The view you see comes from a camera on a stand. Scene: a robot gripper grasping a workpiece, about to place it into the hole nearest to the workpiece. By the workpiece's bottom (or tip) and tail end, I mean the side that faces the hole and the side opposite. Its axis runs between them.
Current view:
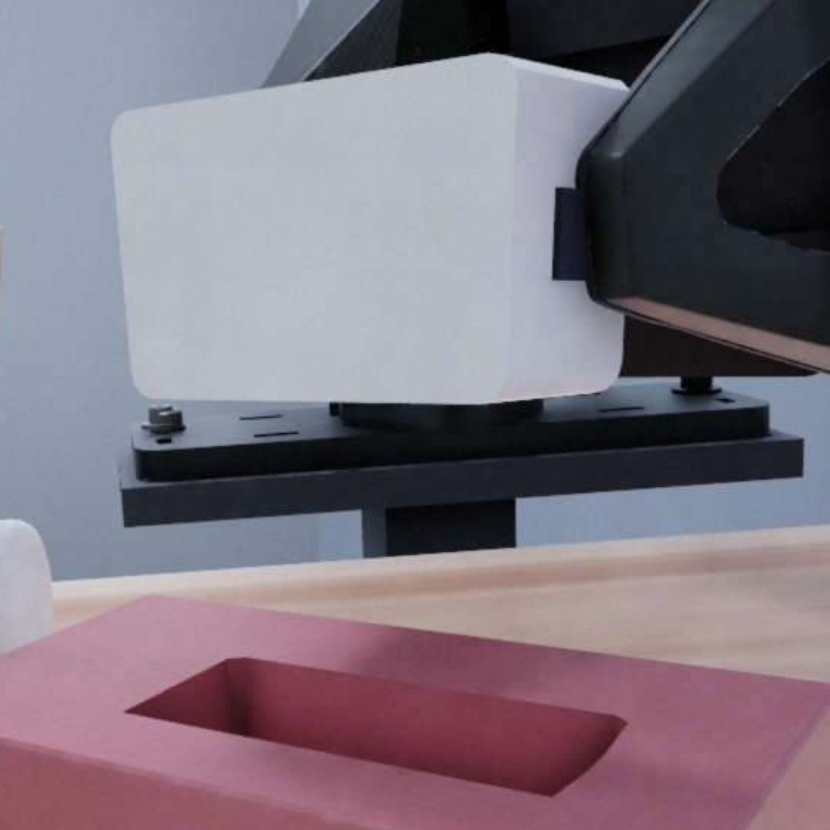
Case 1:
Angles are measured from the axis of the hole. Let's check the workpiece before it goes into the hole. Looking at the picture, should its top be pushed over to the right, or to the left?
Left

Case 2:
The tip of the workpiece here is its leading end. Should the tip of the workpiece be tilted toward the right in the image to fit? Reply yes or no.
yes

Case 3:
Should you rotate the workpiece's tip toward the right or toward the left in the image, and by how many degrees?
Toward the right, 3°

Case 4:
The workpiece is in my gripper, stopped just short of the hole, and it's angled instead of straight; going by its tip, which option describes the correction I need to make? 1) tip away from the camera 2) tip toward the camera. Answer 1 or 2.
1

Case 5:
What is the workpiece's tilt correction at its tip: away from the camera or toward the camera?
The tip needs 4° away from the camera.
